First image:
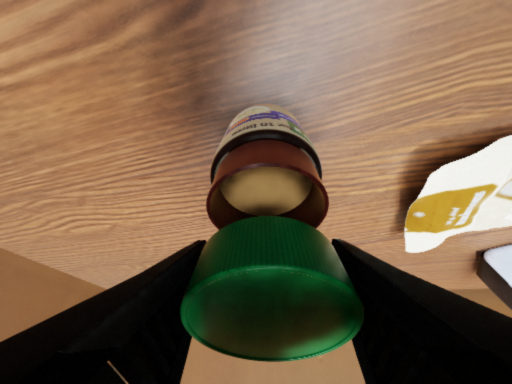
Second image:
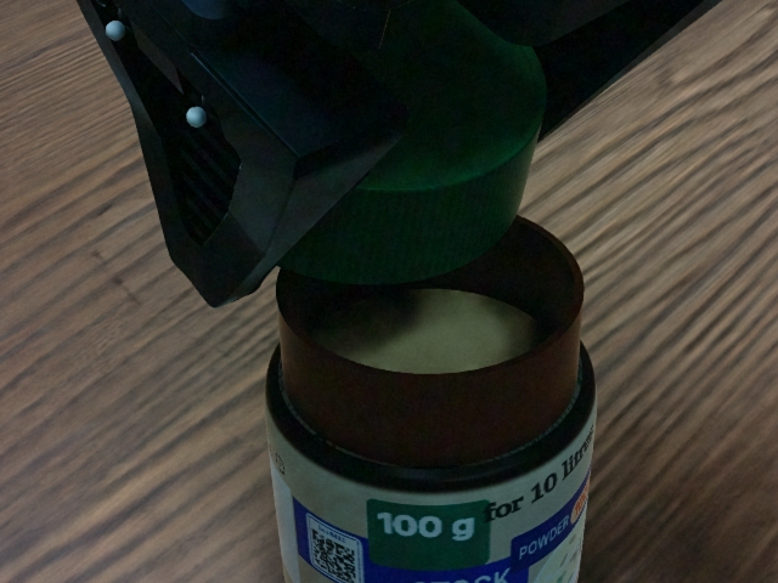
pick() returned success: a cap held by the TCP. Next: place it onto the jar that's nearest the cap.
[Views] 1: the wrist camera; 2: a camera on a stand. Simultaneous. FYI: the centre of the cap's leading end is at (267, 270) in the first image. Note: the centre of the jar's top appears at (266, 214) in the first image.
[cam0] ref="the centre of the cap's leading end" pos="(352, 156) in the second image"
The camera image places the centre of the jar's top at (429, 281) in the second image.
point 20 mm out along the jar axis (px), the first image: (267, 252)
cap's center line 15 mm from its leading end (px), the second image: (362, 96)
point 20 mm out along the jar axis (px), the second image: (429, 193)
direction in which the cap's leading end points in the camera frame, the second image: [-0.14, 0.67, 0.73]
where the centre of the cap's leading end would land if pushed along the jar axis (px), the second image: (355, 233)
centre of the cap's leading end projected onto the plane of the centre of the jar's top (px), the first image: (266, 239)

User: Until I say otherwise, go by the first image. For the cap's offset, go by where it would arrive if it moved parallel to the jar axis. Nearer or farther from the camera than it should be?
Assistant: farther

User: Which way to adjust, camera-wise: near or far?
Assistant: Near.

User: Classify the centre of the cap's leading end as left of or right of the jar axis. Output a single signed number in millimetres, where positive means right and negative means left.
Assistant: -0.5

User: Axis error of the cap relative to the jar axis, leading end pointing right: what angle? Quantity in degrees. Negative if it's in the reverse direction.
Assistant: -0.5

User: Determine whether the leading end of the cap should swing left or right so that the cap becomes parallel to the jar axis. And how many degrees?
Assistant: 0.5° right

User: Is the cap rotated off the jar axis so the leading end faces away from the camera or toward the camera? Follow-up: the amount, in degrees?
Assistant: 14.6° away

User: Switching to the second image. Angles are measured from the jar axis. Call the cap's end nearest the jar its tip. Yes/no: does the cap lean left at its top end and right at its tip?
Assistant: no

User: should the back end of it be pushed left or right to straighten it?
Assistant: left
